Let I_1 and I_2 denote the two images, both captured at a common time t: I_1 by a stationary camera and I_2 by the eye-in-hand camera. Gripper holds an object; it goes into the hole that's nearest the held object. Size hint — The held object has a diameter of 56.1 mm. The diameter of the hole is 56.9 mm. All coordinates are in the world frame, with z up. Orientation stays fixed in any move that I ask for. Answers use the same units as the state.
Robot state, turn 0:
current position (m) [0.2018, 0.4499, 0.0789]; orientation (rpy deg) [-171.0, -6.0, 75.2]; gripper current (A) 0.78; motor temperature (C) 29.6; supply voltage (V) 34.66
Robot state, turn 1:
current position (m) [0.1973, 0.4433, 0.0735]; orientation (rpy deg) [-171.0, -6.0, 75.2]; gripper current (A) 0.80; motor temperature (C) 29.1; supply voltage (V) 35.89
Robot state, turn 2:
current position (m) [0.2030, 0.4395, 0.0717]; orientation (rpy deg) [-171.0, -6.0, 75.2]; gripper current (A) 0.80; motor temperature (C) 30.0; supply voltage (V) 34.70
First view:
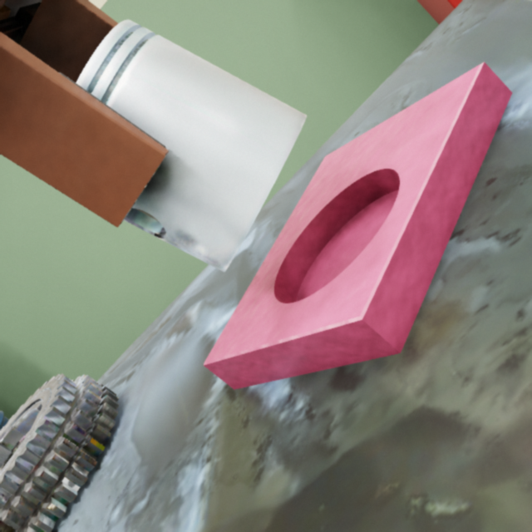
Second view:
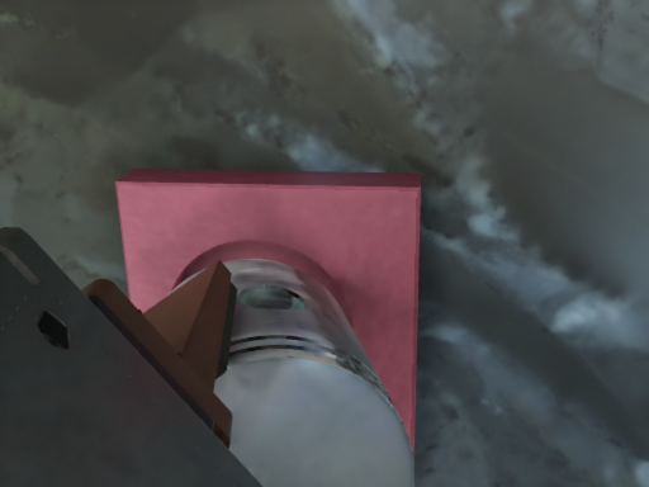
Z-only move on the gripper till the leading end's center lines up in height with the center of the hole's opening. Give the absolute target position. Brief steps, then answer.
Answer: Now at [0.2030, 0.4395, 0.0717]
Move by [0.0000, 0.0000, -0.0264]
x: 0.2030 + 0.0000 = 0.2030
y: 0.4395 + 0.0000 = 0.4395
z: 0.0717 - 0.0264 = 0.0453
Answer: [0.2030, 0.4395, 0.0453]
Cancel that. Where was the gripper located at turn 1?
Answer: [0.1973, 0.4433, 0.0735]
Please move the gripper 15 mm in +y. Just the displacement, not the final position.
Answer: [0.0000, 0.0150, 0.0000]
